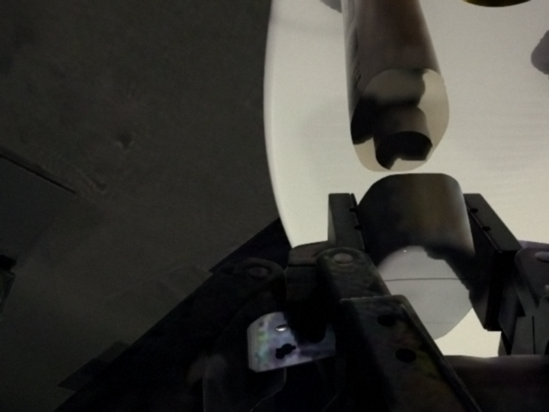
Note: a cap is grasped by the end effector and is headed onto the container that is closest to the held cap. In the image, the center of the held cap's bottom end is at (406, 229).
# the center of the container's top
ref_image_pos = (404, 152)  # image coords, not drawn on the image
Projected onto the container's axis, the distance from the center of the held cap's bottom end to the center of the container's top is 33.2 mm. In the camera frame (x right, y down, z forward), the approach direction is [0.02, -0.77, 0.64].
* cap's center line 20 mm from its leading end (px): (417, 291)
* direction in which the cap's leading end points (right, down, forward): [0.01, -0.76, 0.65]
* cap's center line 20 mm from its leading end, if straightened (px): (416, 292)
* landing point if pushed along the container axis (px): (392, 145)
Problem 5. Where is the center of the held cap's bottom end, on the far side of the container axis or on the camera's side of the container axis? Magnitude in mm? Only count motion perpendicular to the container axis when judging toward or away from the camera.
camera's side, 4.1 mm
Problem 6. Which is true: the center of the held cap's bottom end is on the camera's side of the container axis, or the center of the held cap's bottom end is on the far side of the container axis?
camera's side
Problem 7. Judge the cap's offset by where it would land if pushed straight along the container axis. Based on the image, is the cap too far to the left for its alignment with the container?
Yes
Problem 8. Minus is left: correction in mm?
3.3 mm
